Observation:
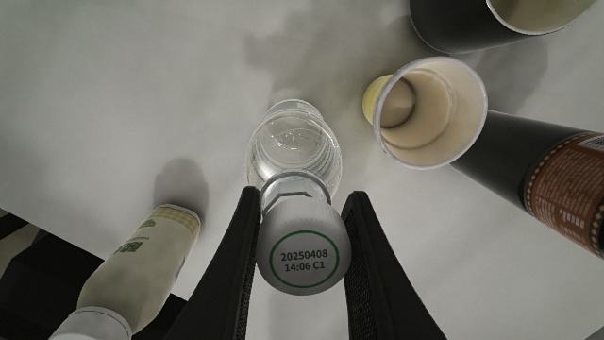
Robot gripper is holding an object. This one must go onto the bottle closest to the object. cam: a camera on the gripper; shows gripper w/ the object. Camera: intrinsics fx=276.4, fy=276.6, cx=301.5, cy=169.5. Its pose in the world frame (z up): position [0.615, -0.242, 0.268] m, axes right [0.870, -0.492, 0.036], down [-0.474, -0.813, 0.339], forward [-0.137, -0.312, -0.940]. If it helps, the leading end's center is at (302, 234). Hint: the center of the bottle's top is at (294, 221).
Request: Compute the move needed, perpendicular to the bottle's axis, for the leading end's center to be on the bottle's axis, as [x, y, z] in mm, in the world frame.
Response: [-1.4, 3.0, 0.0]

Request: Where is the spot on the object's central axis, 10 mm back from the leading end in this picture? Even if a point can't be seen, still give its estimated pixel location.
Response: (303, 252)

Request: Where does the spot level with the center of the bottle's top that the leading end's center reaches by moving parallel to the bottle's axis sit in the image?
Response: (301, 226)

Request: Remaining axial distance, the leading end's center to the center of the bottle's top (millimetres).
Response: 5.9 mm

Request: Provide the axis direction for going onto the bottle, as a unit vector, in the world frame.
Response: [0.00, 0.00, -1.00]

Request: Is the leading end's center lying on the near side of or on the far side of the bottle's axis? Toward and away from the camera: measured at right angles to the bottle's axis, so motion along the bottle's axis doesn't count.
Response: Far side

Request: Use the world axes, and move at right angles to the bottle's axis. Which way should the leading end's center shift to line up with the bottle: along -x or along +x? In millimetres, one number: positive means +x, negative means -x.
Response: -1.4

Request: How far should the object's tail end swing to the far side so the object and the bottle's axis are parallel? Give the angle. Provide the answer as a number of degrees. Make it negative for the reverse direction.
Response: -1

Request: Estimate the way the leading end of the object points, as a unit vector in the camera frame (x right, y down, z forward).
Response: [-0.05, -0.35, 0.93]

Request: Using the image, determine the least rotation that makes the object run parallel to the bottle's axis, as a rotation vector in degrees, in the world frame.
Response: [-1, 0, 0]

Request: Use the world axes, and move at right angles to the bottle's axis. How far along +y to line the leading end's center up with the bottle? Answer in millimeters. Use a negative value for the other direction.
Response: 3.0

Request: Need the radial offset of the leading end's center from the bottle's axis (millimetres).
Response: 3.3
